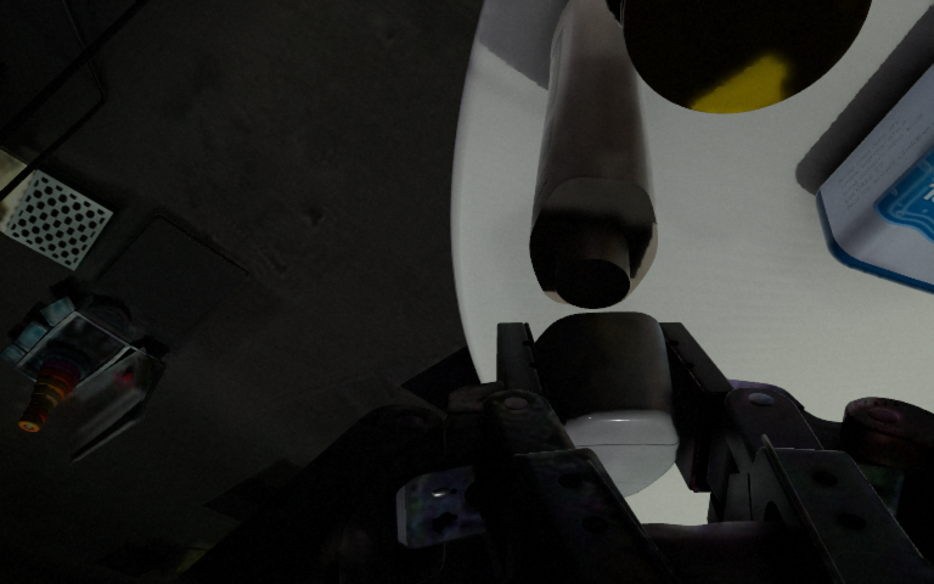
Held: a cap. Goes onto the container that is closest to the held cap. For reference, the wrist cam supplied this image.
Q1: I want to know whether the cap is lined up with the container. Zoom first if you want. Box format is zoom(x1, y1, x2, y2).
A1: zoom(450, 130, 820, 500)
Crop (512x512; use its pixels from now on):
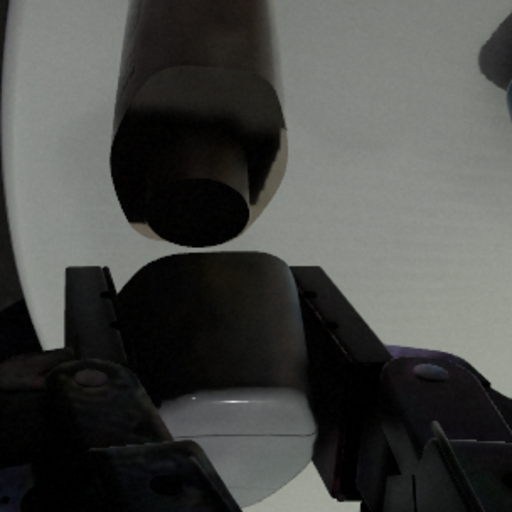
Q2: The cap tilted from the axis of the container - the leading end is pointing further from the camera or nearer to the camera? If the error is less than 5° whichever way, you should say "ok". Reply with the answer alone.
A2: Nearer
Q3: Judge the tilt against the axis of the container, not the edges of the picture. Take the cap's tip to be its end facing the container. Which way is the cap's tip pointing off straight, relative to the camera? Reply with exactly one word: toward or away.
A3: toward
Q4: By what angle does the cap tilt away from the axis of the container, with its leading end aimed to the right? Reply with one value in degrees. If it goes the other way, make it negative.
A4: -8
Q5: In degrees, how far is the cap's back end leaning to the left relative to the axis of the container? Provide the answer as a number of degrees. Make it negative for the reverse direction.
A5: -8
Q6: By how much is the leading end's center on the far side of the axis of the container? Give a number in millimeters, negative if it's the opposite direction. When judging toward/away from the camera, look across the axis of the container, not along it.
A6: 2.7
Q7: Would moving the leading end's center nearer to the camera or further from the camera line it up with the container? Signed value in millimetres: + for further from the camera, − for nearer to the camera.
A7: -2.7
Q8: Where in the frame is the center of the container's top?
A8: (197, 214)
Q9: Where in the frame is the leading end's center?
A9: (197, 327)
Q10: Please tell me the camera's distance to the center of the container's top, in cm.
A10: 17.7 cm
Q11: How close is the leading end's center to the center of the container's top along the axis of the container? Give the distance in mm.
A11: 22.5 mm
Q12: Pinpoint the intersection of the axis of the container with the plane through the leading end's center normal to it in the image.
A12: (196, 318)
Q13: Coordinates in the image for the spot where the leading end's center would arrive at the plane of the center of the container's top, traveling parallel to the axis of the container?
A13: (198, 224)
